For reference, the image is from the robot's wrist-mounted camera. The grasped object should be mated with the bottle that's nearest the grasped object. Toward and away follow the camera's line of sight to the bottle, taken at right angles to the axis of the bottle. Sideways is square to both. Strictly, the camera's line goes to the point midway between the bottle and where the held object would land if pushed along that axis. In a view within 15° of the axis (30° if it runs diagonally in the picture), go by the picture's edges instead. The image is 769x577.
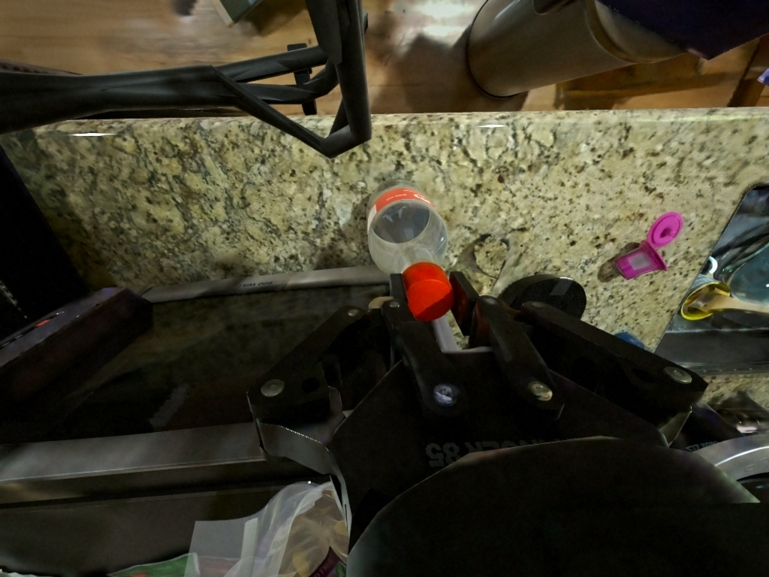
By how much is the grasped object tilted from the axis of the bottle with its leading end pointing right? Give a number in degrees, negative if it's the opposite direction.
1
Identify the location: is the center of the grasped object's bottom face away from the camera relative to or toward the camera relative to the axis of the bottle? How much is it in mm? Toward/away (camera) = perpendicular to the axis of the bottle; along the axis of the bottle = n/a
toward, 3.5 mm
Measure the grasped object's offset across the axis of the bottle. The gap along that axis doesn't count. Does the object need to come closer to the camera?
No.
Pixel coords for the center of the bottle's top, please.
[415, 265]
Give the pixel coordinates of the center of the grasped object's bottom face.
[423, 283]
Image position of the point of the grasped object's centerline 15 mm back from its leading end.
[427, 297]
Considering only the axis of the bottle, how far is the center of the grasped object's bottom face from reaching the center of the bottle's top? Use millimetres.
34.6 mm
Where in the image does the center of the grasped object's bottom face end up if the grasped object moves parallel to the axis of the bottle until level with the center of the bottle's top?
[415, 261]
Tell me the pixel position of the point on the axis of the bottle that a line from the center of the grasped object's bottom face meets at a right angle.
[423, 288]
